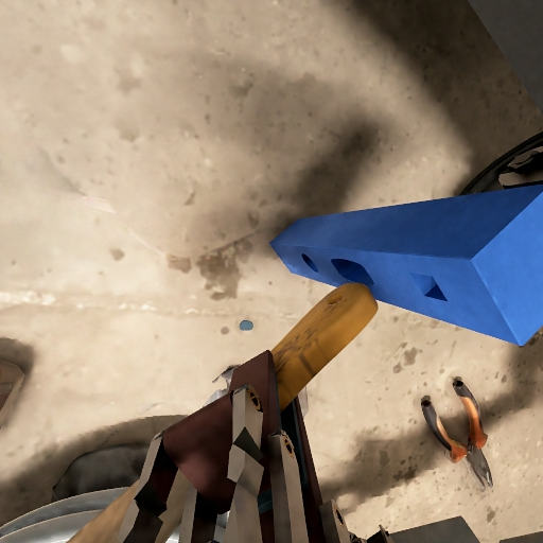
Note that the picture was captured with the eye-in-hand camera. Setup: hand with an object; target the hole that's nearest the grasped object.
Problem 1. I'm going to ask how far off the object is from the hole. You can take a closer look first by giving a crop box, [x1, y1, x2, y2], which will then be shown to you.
[210, 220, 440, 450]
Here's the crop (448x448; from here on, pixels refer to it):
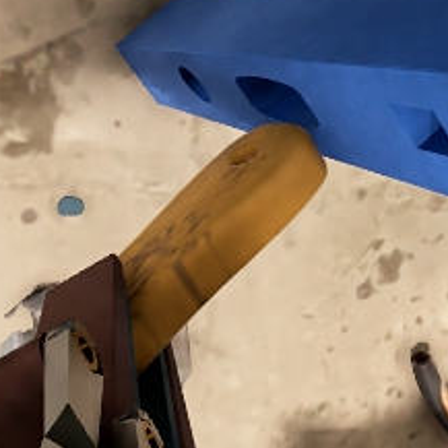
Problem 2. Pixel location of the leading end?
[293, 142]
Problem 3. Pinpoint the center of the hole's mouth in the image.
[274, 100]
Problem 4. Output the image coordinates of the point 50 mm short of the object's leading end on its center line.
[181, 255]
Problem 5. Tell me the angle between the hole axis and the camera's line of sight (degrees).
71°
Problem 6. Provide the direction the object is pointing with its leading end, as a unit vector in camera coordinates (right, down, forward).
[0.70, -0.58, 0.42]
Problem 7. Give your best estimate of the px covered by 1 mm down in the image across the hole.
3.4
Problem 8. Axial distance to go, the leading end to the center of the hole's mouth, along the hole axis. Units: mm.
2.9 mm
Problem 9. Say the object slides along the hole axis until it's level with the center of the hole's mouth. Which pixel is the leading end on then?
[300, 135]
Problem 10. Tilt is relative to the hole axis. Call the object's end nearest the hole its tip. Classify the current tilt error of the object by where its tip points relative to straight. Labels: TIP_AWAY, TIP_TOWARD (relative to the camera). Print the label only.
TIP_AWAY
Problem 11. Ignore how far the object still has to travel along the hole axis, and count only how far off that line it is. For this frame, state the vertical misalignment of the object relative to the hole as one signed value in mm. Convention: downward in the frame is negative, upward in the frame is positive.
-12.8 mm
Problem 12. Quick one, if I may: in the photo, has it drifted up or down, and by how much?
Down, 12.8 mm
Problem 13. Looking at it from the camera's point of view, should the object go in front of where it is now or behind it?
front
